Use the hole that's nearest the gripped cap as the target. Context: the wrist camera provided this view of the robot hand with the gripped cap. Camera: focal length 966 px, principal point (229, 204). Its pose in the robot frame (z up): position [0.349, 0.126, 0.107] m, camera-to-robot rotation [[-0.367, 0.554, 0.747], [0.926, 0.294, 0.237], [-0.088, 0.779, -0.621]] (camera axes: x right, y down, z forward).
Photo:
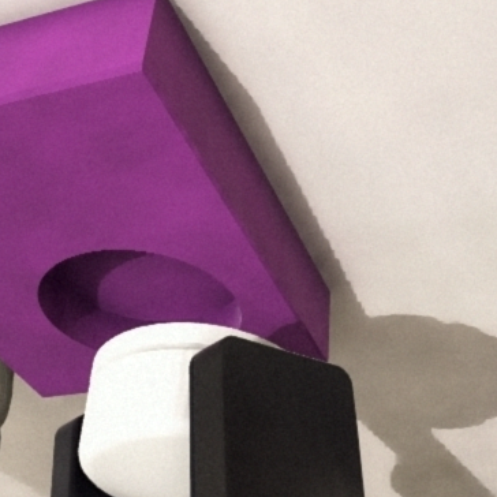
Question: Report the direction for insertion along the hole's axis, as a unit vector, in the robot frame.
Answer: [0.00, 0.00, -1.00]

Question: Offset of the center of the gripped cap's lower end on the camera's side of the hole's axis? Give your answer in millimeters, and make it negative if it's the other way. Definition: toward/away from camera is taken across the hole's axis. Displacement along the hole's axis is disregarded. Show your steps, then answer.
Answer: Leading end at (200, 378), hole at (139, 310)
Gap along the axis ≈ 25.2 mm
Pushed straight in, it lands at (217, 236)
Its miss has a component of 84.0 px nearer to the camera
Scale that way ≈ 3.33 px/mm
Offset = 84.0 / 3.33 = 25.2 mm
Answer: 25.2

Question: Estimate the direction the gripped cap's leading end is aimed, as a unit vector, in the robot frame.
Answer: [0.00, -0.01, -1.00]

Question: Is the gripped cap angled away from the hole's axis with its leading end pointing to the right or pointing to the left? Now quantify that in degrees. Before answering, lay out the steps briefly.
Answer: Leading end at (200, 378)
10 mm back along its center line: (192, 445)
If it were straight, that would be at (192, 444)
The difference has a component of 0.5 px to the right
At about 7.41 px/mm, that's 0.5 / 7.41 = 0.1 mm
Its tail end leans asin(0.1 / 10) = 1° that way, so its leading end points to the left
Answer: 1 degree left

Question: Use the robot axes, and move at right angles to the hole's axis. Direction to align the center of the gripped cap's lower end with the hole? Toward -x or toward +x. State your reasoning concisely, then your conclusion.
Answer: Move to the right ≈ -11.1 mm, along [-0.25, 0.97, 0.00]
Move further from the camera ≈ 25.2 mm, along [0.97, 0.25, 0.00]
x: -11.1 × -0.25 + 25.2 × 0.97 = 27.2 mm
Answer: +x

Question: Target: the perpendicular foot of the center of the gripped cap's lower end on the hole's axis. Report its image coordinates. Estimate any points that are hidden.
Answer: (116, 442)
